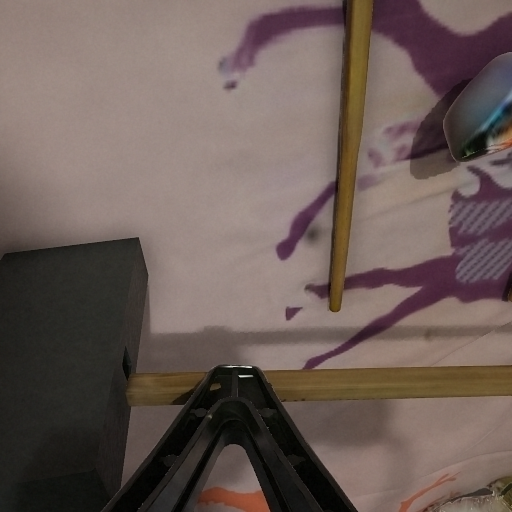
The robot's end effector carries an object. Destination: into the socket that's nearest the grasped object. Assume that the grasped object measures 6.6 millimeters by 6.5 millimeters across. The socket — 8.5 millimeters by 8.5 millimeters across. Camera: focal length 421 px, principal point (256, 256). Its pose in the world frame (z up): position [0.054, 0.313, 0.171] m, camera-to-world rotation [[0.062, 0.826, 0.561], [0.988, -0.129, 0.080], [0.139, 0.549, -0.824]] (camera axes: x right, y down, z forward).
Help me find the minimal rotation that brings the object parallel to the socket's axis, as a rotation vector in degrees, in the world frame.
[-5, 0, 5]
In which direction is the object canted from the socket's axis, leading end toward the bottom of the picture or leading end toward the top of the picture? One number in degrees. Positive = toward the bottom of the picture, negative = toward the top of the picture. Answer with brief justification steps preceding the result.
Leading end at (128, 389)
50 mm back along its center line: (312, 385)
If it were straight, that would be at (309, 362)
The difference has a component of 23.7 px toward the bottom of the picture
At about 3.75 px/mm, that's 23.7 / 3.75 = 6.3 mm
Its rear end leans asin(6.3 / 50) = 7° that way, so its leading end points toward the top of the picture
Answer: -7
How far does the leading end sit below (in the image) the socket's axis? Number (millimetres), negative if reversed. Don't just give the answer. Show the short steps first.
Leading end at (128, 389), socket at (127, 365)
Gap along the axis ≈ 2.2 mm
Pushed straight in, it lands at (119, 391)
Its miss has a component of 24.6 px toward the bottom of the picture
Scale that way ≈ 3.66 px/mm
Offset = 24.6 / 3.66 = 6.7 mm
Answer: +6.7
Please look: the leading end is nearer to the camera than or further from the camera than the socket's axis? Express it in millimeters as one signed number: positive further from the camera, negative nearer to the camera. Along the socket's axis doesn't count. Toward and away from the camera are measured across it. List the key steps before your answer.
Leading end at (128, 389), socket at (127, 365)
Gap along the axis ≈ 2.2 mm
Pushed straight in, it lands at (119, 391)
Its miss has a component of 9.0 px nearer to the camera
Scale that way ≈ 0.92 px/mm
Offset = 9.0 / 0.92 = 9.8 mm
Answer: -9.8
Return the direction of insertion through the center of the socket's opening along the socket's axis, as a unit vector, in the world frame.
[0.00, -1.00, 0.00]
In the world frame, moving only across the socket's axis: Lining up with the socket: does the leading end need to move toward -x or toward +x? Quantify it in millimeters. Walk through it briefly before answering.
Move toward the bottom of the picture ≈ -6.7 mm, along [0.67, 0.00, 0.74]
Move further from the camera ≈ 9.8 mm, along [0.74, 0.00, -0.67]
x: -6.7 × 0.67 + 9.8 × 0.74 = 2.8 mm
Answer: 2.8 mm +x
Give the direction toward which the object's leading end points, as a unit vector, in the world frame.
[-0.09, -0.99, -0.09]
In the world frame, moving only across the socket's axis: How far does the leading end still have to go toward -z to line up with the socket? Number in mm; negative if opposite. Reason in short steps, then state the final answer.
Move toward the bottom of the picture ≈ -6.7 mm, along [0.67, 0.00, 0.74]
Move further from the camera ≈ 9.8 mm, along [0.74, 0.00, -0.67]
z: -6.7 × 0.74 + 9.8 × -0.67 = -11.5 mm
Answer: +11.5
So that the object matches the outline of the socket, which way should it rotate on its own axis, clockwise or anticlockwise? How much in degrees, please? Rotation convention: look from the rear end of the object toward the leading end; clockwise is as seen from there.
0°
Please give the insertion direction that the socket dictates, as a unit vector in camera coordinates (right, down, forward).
[-0.99, 0.13, -0.08]
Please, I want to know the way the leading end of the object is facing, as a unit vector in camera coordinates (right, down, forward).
[-1.00, 0.00, -0.06]
